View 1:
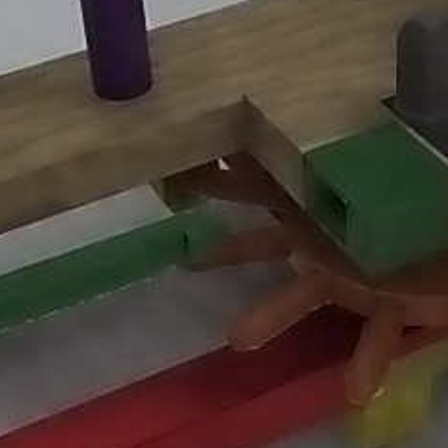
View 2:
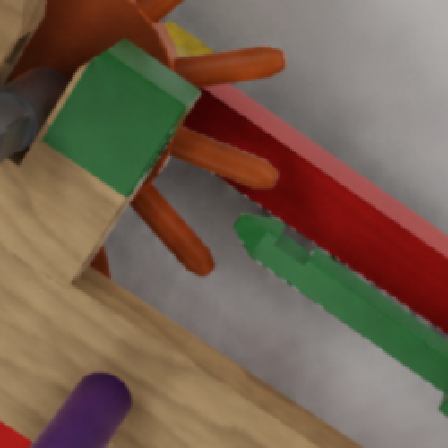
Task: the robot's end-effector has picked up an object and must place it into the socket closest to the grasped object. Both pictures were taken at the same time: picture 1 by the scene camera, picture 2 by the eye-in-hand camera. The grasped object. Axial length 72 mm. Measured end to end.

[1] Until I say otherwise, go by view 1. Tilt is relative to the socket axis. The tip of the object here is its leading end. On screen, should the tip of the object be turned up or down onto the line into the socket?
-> up
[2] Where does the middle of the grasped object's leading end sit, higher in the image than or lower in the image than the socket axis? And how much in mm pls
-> Higher, 2.8 mm
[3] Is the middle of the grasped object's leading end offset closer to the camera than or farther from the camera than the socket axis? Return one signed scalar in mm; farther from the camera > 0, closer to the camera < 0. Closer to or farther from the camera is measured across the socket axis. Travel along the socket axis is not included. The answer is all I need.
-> -1.4
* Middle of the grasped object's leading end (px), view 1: (225, 224)
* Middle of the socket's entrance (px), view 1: (330, 209)
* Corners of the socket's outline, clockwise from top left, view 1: (316, 178), (343, 206), (344, 240), (318, 212)
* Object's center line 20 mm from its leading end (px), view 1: (59, 282)
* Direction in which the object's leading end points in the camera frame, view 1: [0.90, -0.30, 0.30]
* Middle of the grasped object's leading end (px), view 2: (237, 219)
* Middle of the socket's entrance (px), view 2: (160, 151)
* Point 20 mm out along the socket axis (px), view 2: (287, 236)
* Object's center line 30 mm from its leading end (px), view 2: (421, 350)
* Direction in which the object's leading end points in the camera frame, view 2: [-0.80, -0.58, -0.15]
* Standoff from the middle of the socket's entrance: 13.2 mm
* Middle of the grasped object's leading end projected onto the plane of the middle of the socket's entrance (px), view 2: (151, 162)
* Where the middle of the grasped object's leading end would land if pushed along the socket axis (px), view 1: (326, 185)
